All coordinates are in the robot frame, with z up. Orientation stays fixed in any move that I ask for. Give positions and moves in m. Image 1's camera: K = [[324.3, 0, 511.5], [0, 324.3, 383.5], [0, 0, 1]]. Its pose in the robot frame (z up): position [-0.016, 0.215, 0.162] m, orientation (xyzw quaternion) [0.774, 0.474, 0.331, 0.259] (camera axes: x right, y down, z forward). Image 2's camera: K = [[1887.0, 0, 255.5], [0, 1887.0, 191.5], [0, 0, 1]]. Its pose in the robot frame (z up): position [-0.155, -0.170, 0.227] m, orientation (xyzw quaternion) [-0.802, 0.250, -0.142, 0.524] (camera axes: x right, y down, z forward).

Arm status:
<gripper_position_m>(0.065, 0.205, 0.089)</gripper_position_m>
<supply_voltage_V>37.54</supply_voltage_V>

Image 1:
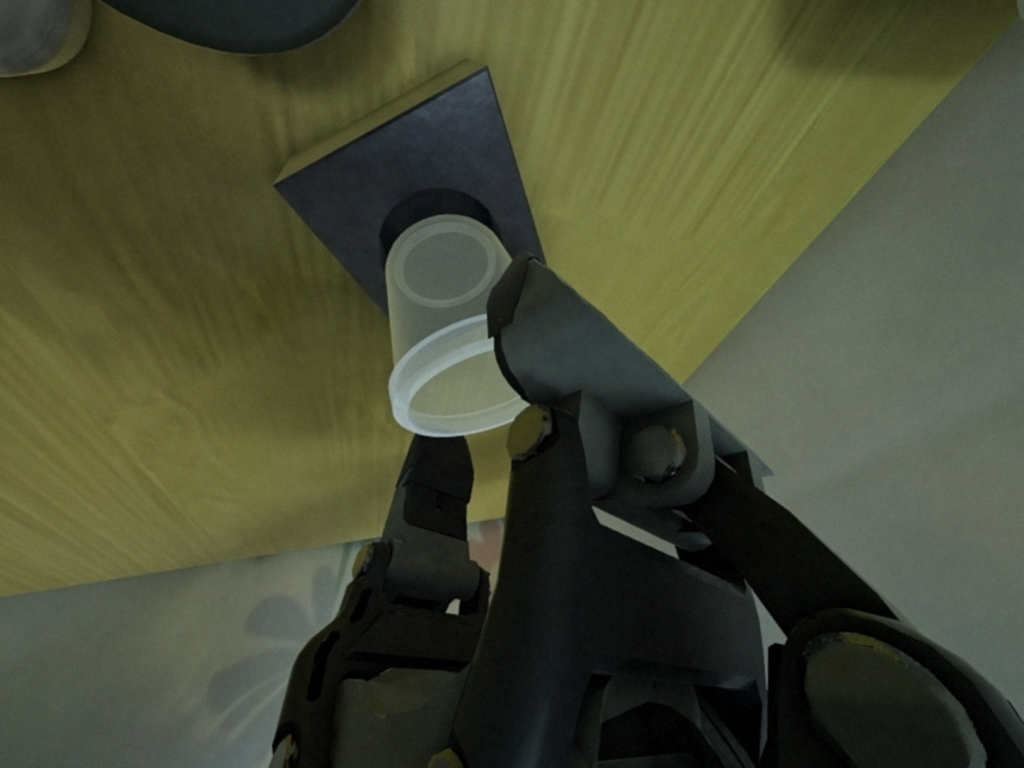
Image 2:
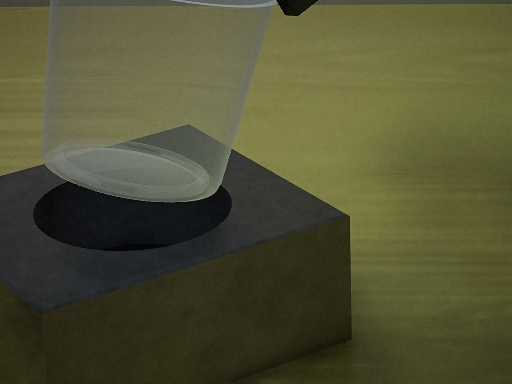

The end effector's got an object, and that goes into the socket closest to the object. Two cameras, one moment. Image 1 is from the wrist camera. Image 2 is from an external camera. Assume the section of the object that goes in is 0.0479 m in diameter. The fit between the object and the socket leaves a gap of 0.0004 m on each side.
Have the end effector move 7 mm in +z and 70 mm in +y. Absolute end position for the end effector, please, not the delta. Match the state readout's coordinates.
(0.065, 0.275, 0.096)

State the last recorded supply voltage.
37.54 V

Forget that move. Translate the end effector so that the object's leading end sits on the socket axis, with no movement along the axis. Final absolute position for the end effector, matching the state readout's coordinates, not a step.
(0.065, 0.205, 0.089)
